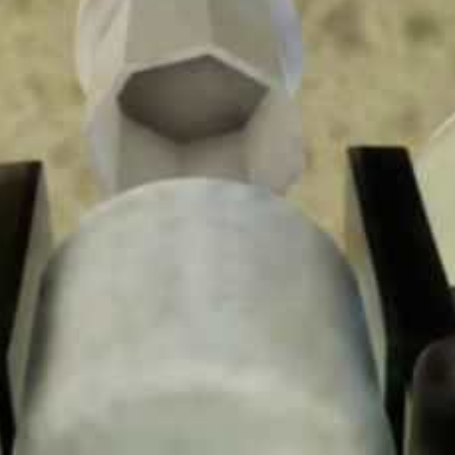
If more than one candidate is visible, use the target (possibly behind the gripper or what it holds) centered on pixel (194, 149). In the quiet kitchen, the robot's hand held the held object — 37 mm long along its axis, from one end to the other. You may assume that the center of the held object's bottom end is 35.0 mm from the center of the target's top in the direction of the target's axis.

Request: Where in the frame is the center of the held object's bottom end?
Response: (198, 312)

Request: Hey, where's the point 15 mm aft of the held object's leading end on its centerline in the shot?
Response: (198, 394)

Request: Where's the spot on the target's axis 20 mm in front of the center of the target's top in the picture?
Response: (196, 217)

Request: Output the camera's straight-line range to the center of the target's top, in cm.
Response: 18.2 cm

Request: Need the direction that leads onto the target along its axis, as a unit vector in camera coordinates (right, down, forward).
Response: [0.00, -0.32, 0.95]

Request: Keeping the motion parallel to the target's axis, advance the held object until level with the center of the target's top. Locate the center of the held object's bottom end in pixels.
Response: (193, 176)

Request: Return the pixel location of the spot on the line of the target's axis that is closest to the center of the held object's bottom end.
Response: (199, 280)

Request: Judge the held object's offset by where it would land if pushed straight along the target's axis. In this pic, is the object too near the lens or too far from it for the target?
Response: Too far

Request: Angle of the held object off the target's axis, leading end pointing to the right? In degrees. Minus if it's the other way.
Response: 1

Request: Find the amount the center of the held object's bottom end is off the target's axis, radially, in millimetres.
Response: 4
